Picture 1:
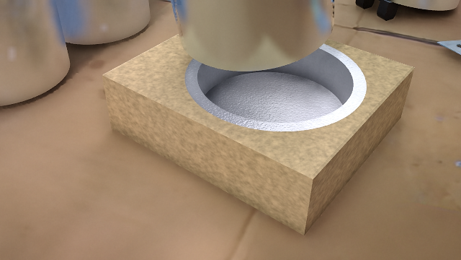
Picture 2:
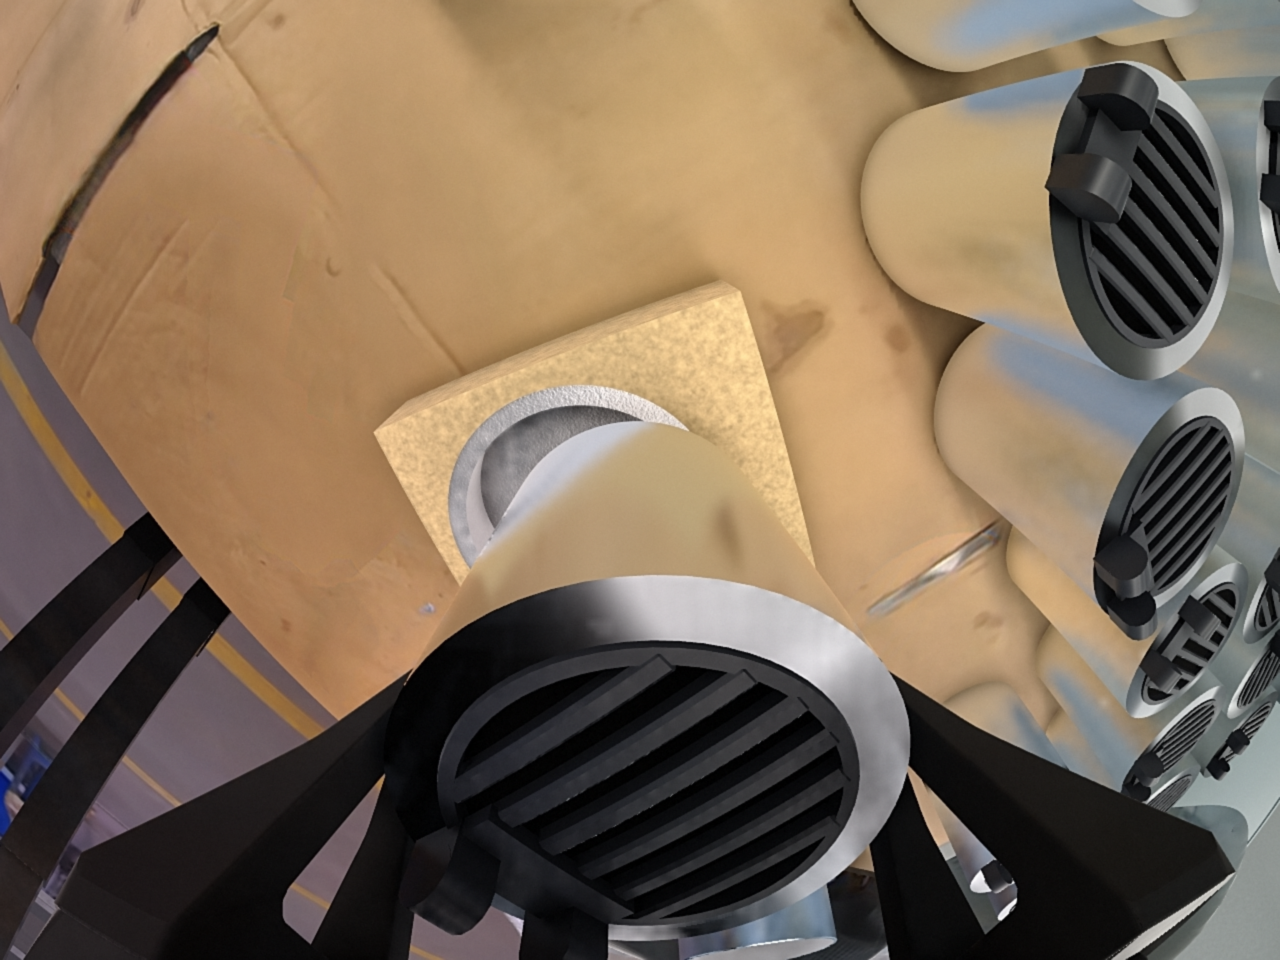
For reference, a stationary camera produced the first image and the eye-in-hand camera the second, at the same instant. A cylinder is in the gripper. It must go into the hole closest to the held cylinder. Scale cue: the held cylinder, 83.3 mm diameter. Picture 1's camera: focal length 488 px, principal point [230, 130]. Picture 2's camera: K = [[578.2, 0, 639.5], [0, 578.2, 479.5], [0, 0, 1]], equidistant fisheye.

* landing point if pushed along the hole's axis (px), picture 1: [253, 61]
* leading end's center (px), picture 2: [636, 551]
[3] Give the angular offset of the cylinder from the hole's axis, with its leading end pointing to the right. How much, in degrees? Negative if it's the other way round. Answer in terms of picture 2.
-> 1
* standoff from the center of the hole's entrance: 22.9 mm
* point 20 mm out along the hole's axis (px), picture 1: [277, 42]
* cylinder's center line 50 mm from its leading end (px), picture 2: [640, 631]
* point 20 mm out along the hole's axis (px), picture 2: [579, 550]
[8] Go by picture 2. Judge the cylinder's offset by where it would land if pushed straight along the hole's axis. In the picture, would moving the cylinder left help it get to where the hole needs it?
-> Yes
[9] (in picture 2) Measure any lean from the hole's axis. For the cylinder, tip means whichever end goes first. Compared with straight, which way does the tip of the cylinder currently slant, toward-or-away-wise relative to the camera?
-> Away from the camera
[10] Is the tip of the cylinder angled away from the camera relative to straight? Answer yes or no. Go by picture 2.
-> yes
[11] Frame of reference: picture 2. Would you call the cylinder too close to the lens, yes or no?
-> Yes
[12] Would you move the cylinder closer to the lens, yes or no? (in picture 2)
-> No
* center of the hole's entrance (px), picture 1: [274, 75]
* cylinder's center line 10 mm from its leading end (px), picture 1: [253, 8]
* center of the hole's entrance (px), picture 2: [583, 520]
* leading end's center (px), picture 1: [255, 24]
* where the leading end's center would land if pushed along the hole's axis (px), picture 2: [635, 516]
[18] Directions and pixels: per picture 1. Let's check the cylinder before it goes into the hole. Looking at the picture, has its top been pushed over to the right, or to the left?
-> Left
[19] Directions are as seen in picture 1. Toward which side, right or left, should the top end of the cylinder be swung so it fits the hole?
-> right
